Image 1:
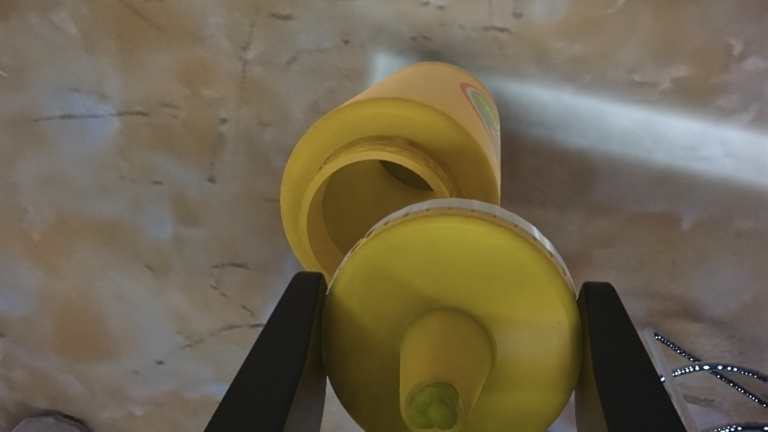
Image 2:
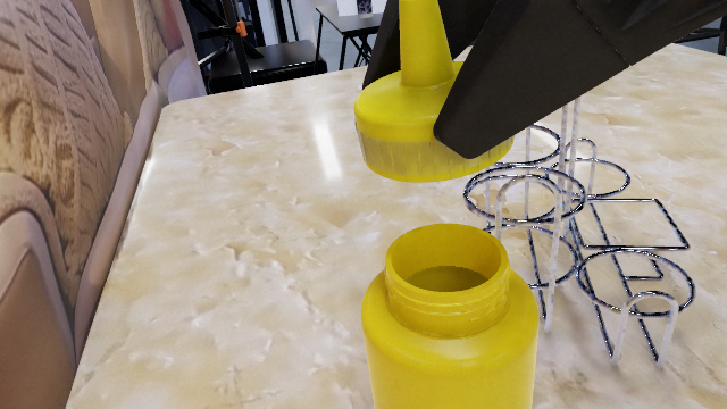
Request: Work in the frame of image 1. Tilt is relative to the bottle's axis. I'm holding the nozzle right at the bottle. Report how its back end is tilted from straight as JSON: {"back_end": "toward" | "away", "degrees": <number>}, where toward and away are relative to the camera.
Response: {"back_end": "toward", "degrees": 5.0}
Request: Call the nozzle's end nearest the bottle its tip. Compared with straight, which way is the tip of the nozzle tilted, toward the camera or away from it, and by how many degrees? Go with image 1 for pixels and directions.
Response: Away from the camera, 5.0°
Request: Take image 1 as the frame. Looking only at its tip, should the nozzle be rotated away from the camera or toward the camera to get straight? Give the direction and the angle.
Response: Toward the camera, 5.0°
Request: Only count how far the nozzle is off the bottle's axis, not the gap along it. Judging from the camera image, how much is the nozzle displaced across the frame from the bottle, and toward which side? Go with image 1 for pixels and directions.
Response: 18 mm toward the right
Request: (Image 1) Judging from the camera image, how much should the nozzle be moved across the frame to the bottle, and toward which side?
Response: 18 mm toward the left
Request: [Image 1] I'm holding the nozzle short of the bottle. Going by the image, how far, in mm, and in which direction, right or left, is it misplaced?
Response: 18 mm, right
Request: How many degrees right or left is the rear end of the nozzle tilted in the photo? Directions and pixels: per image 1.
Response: 2.1° left.
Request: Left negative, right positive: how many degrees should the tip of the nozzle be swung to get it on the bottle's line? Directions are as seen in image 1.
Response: -2.1°
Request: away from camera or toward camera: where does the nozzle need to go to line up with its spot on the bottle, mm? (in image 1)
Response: toward camera, 2 mm
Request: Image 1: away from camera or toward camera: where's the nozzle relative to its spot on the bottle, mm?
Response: away from camera, 2 mm
